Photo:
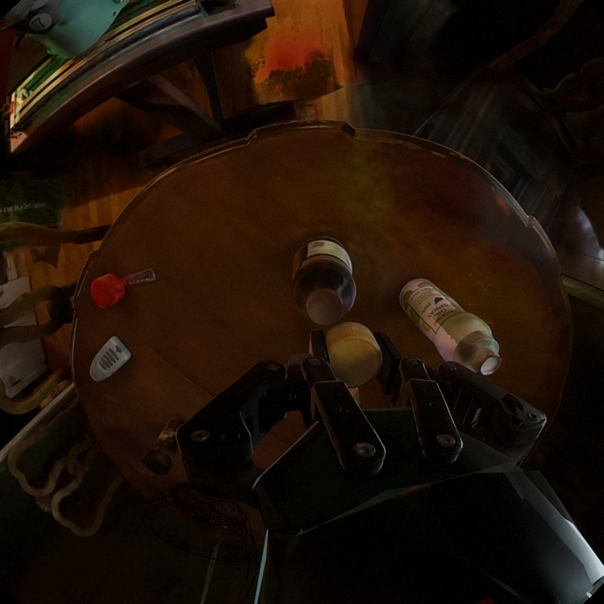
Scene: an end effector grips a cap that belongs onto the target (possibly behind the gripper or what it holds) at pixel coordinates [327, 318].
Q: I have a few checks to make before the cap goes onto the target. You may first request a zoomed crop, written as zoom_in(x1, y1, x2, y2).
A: zoom_in(280, 270, 400, 390)
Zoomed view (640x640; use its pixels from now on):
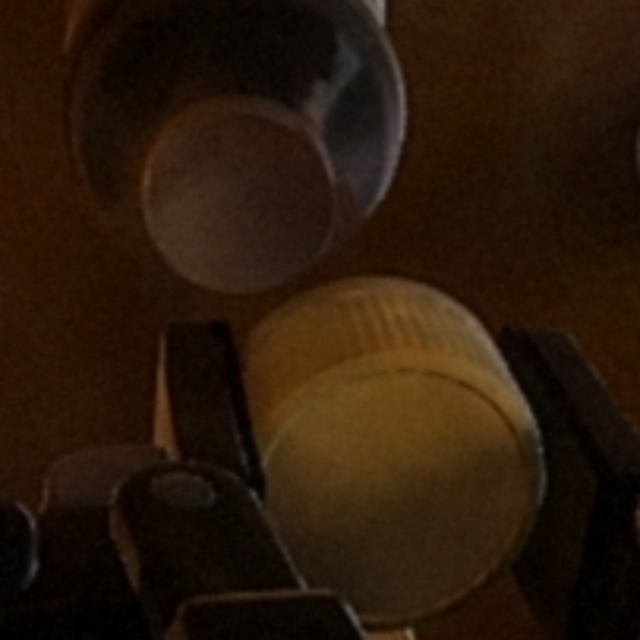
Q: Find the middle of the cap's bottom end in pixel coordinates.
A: [362, 418]
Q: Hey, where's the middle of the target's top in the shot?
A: [250, 258]
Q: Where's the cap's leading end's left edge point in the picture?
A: [213, 446]
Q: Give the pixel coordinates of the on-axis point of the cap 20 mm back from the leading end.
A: [392, 503]
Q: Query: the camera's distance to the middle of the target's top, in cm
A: 18.6 cm
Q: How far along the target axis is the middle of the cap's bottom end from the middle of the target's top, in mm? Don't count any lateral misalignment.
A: 24 mm
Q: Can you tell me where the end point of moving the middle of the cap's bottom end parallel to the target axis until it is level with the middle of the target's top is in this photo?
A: [343, 329]
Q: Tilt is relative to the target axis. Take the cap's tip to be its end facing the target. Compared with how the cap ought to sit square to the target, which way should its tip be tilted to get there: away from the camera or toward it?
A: Toward it
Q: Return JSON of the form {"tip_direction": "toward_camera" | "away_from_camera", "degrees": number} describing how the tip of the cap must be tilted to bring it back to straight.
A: {"tip_direction": "toward_camera", "degrees": 2}
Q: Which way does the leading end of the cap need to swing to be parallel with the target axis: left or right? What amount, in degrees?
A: Right, 3°
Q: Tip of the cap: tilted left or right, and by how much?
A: Left by 3°
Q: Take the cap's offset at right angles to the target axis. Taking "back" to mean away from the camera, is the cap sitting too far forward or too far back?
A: too far back
